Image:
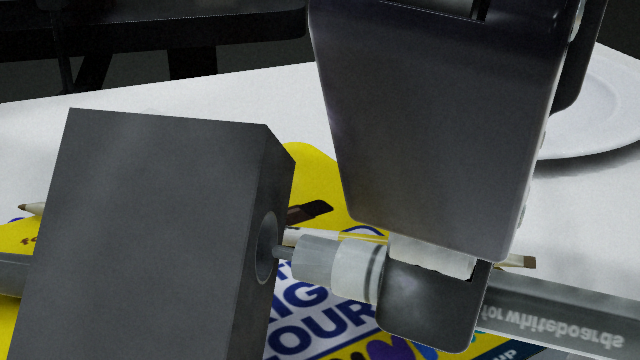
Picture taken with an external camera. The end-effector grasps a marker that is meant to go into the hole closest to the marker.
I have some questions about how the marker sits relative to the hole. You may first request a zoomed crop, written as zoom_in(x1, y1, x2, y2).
zoom_in(190, 140, 410, 360)
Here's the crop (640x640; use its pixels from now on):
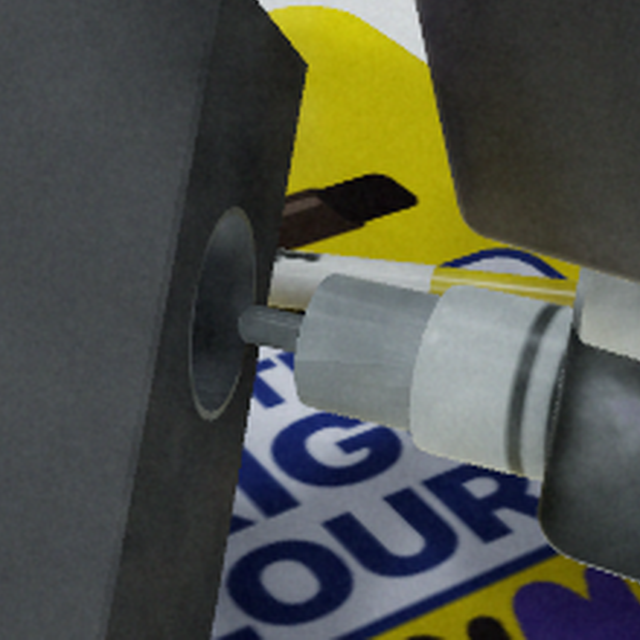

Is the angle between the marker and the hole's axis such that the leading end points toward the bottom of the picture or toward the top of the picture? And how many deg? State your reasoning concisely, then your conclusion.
Leading end at [239, 320]
20 mm back along its center line: [455, 370]
If it were straight, that would be at [465, 349]
The difference has a component of 22.0 px toward the bottom of the picture
At about 11.96 px/mm, that's 22.0 / 11.96 = 1.8 mm
Its back end leans asin(1.8 / 20) = 5° that way, so its leading end points toward the top of the picture
Answer: Up, 5°

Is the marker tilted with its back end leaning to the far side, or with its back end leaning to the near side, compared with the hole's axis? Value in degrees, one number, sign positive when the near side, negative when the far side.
6

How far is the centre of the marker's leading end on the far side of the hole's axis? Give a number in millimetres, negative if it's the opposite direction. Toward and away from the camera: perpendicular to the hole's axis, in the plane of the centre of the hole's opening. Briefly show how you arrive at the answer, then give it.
Leading end at [239, 320], hole at [224, 313]
Gap along the axis ≈ 1.3 mm
Pushed straight in, it lands at [224, 319]
Its miss has a component of 1.5 px to the far side
Scale that way ≈ 3.29 px/mm
Offset = 1.5 / 3.29 = 0.5 mm
Answer: 0.5

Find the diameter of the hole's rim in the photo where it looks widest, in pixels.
198 px

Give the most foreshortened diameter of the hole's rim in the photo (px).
56 px

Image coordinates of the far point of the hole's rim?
[250, 316]

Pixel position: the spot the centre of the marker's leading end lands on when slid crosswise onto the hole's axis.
[238, 314]
